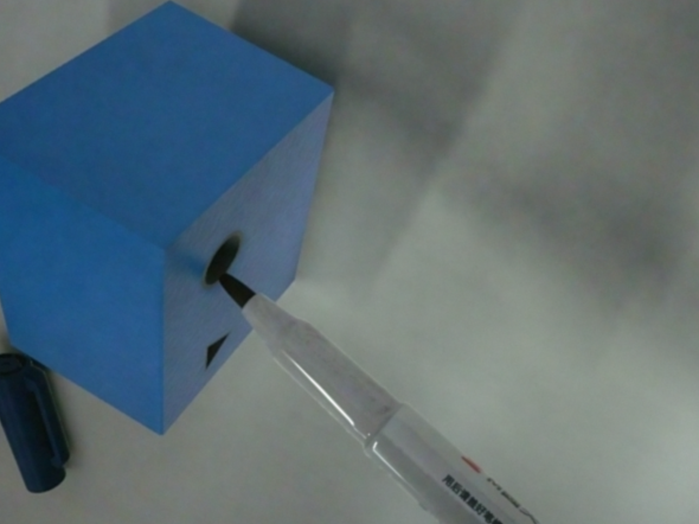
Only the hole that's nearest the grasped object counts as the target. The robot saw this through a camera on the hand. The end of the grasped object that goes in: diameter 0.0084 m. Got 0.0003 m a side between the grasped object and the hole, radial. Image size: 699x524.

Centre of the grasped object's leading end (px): (220, 275)
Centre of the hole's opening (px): (223, 260)
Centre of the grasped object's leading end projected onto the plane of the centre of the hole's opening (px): (220, 274)
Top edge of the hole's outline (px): (238, 235)
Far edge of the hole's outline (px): (230, 264)
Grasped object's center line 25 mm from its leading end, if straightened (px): (353, 351)
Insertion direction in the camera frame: [-0.87, -0.48, 0.11]
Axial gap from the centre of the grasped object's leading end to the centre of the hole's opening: 0.2 mm
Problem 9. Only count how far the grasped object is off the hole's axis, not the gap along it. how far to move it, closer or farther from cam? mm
closer, 2.7 mm
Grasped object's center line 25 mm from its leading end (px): (333, 378)
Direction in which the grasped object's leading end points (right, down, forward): [-0.75, -0.64, 0.14]
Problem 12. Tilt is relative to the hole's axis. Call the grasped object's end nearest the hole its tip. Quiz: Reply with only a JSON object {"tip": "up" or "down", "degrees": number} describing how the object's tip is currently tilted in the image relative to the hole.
{"tip": "up", "degrees": 12}
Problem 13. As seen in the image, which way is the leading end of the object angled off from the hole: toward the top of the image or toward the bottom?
top
